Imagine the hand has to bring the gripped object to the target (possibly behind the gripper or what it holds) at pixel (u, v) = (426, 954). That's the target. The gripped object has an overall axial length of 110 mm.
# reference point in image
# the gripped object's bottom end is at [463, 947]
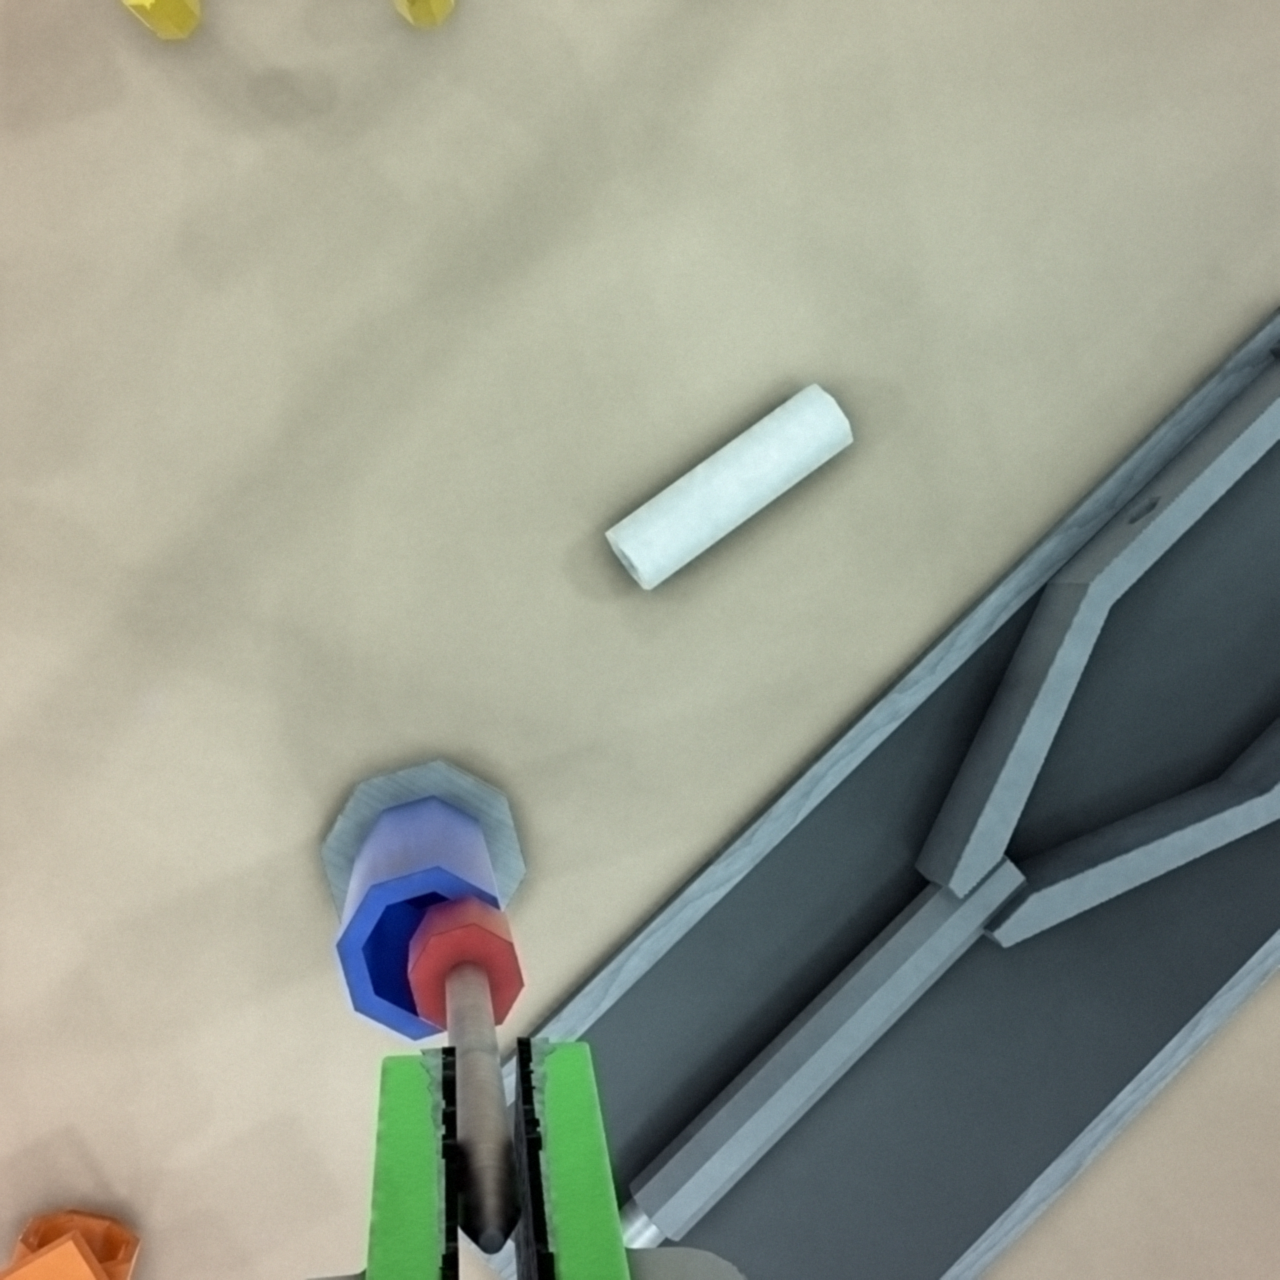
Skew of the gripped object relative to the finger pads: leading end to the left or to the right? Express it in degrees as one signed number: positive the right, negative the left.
-1
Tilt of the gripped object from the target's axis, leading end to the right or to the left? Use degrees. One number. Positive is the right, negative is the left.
0
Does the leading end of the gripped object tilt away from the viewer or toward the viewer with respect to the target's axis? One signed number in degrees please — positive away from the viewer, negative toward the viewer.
+1
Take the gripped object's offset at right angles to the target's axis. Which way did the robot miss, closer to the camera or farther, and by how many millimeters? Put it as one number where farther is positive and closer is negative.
-1 mm
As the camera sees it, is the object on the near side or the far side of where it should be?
the near side
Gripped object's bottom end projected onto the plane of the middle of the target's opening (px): [463, 946]
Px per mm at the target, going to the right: 5.6
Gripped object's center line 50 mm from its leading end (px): [472, 1039]
